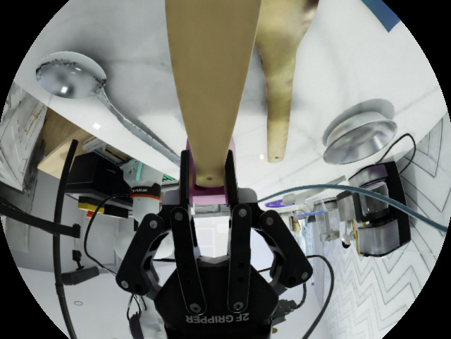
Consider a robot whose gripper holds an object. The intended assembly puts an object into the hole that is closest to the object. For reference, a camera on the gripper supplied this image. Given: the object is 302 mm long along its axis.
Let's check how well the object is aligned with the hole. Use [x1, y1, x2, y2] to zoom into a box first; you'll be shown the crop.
[90, 100, 230, 240]
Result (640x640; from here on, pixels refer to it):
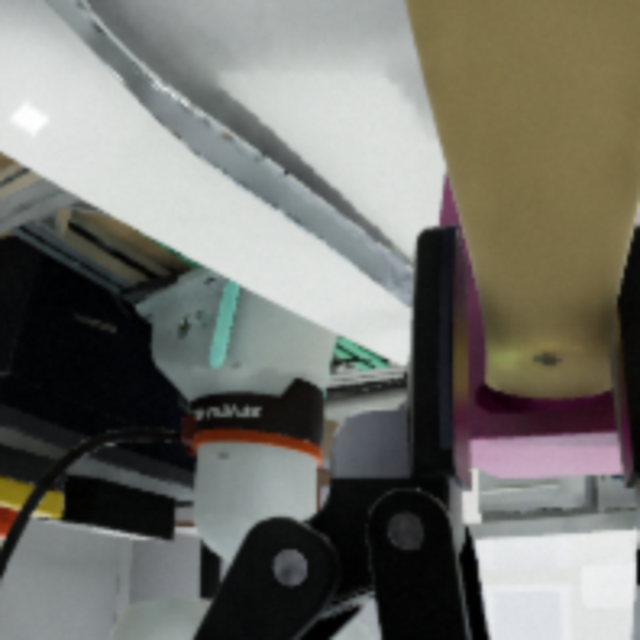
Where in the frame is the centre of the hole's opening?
(536, 391)
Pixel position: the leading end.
(550, 384)
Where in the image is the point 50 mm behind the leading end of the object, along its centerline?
(548, 281)
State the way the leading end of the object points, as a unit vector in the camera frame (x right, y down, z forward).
[-0.08, 0.37, 0.92]
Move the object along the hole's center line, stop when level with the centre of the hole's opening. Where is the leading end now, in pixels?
(554, 388)
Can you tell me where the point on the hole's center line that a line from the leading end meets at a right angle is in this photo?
(531, 387)
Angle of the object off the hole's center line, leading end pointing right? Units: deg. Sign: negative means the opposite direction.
-17.7
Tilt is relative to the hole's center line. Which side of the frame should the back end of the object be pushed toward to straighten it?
Left
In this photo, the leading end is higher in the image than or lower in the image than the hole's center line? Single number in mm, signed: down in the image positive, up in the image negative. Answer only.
-0.3
